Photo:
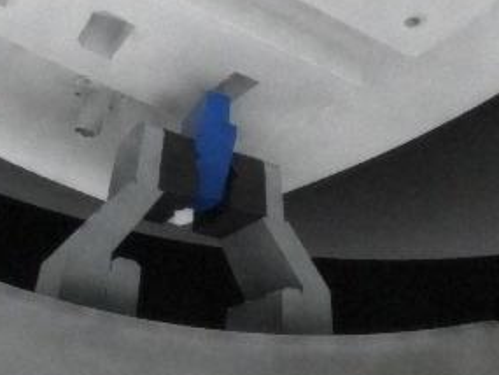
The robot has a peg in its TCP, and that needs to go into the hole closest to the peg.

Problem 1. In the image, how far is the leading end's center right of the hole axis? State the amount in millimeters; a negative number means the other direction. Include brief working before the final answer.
Leading end at (205, 110), hole at (227, 92)
Gap along the axis ≈ 7.5 mm
Pushed straight in, it lands at (209, 86)
Its miss has a component of 18.3 px left
Scale that way ≈ 3.69 px/mm
Offset = 18.3 / 3.69 = 5.0 mm
Answer: -5.0

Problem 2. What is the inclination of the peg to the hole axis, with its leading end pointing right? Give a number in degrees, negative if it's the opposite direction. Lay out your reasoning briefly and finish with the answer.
Leading end at (205, 110)
20 mm back along its center line: (198, 179)
If it were straight, that would be at (190, 180)
The difference has a component of 7.0 px right
At about 4.21 px/mm, that's 7.0 / 4.21 = 1.7 mm
Its tail end leans asin(1.7 / 20) = 5° that way, so its leading end points left
Answer: -5

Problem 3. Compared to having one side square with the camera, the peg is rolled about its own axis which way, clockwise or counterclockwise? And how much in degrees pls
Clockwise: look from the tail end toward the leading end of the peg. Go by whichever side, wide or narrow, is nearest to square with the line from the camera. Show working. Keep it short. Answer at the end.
Across its leading end, its midline runs from (194, 107) to (216, 113)
Square to the camera, that would run from (193, 109) to (217, 111)
So it's rolled about 20° clockwise
Answer: Clockwise, 20 degrees
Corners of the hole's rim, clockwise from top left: (197, 101), (235, 71), (260, 82), (220, 110)
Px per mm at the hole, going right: 3.7
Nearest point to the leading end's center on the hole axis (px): (223, 116)
